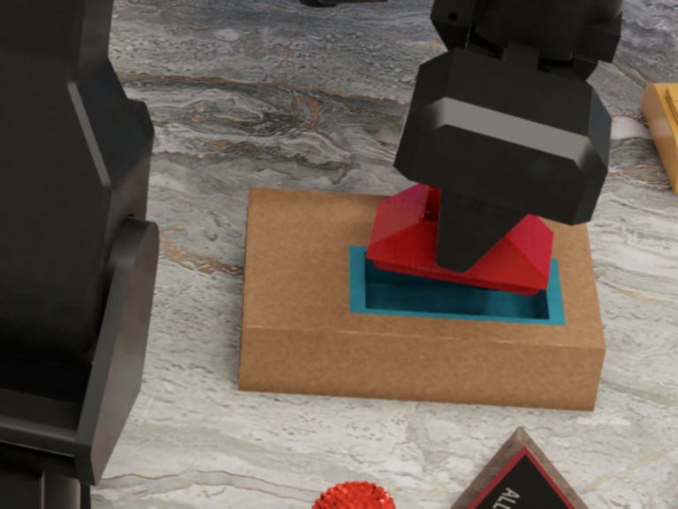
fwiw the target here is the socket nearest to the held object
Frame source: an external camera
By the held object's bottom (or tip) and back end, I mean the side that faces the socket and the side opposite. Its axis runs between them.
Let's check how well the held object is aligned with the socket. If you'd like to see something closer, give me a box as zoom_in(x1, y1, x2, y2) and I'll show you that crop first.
zoom_in(330, 90, 670, 430)
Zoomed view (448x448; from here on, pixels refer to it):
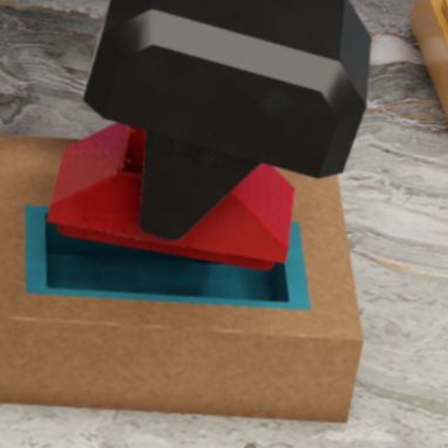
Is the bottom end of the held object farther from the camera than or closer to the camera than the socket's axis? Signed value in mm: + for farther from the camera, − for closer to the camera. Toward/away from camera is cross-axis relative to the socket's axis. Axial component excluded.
-0.2
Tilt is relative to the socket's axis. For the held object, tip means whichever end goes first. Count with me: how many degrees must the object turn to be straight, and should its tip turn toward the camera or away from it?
5.5 degrees, away from the camera.
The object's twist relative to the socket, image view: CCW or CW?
CW
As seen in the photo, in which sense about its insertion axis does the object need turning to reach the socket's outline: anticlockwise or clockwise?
anticlockwise
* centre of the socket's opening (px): (165, 256)
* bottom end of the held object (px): (168, 228)
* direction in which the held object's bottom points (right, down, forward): [-0.12, 0.84, 0.53]
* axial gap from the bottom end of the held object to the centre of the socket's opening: 9.7 mm
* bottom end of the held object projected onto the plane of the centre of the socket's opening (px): (164, 256)
